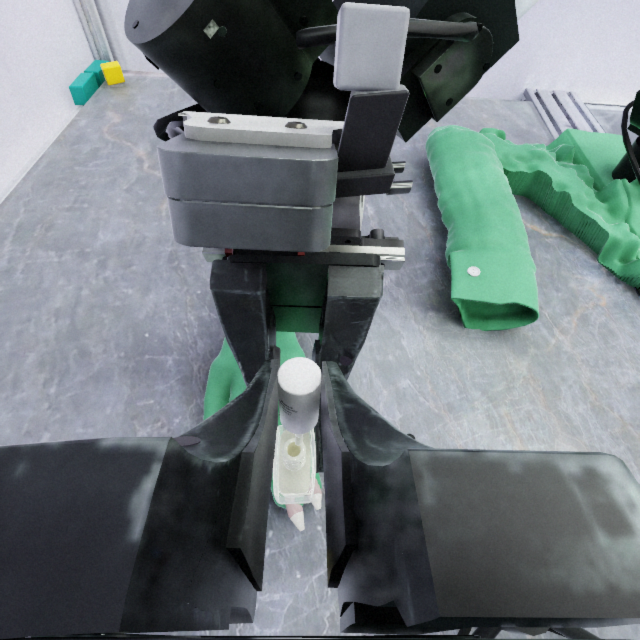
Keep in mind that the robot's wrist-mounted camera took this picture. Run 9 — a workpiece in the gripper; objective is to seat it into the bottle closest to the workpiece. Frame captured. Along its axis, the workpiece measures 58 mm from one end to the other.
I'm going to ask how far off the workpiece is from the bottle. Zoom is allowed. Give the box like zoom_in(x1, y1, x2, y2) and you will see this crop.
zoom_in(250, 400, 350, 500)
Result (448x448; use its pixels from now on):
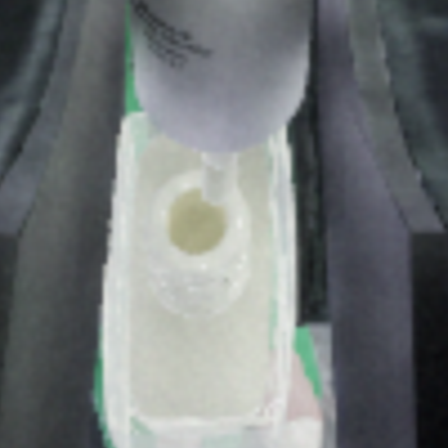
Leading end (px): (219, 194)
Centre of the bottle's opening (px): (197, 219)
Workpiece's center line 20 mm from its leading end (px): (220, 107)
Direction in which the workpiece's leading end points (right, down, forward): [-0.04, 0.65, 0.76]
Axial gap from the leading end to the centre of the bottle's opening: 7.9 mm
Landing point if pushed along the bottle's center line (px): (219, 219)
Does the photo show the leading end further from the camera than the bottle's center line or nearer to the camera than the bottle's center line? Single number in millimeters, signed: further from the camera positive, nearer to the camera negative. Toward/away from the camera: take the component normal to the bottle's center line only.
0.0
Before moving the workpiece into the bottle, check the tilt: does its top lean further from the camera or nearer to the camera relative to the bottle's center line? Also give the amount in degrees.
4° further
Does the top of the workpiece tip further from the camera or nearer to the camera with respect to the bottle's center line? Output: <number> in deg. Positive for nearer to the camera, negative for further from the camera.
-4
